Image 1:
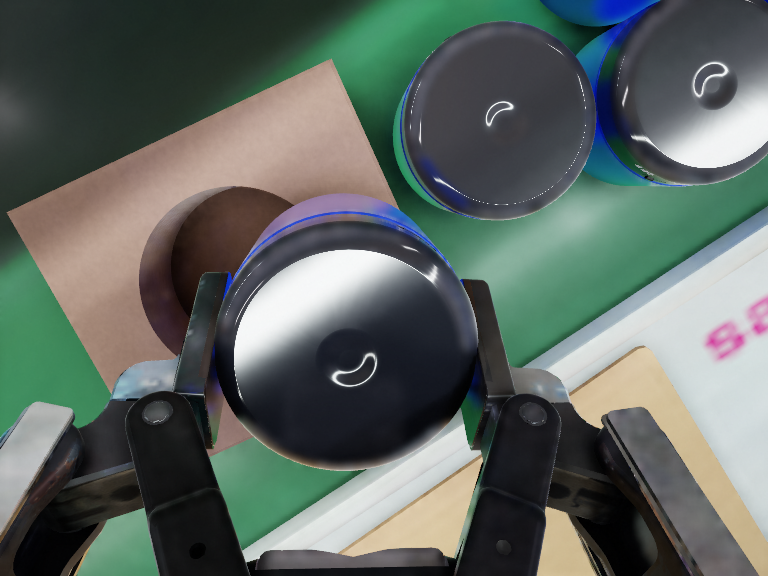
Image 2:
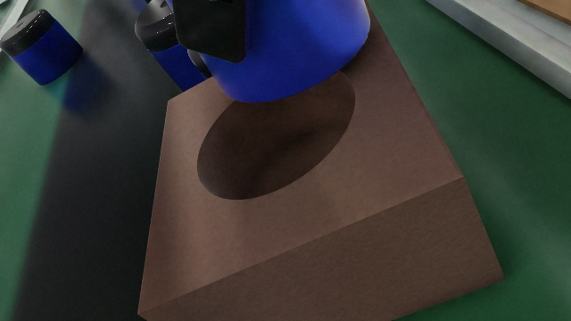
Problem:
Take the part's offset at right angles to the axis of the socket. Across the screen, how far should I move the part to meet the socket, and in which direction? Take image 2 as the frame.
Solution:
21 mm to the left

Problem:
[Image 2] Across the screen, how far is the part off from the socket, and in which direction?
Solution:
21 mm to the right

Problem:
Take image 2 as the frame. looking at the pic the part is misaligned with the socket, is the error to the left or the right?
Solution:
to the right

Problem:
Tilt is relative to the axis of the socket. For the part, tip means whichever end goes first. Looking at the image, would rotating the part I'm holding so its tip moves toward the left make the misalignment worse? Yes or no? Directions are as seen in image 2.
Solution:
Yes

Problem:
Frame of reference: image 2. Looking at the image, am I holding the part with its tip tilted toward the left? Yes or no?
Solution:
Yes

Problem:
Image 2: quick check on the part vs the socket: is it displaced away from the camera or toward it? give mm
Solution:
away from the camera, 25 mm

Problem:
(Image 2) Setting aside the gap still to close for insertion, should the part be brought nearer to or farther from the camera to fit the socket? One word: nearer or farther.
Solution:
nearer

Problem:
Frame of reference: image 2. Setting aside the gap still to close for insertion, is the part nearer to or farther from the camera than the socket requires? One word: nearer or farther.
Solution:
farther
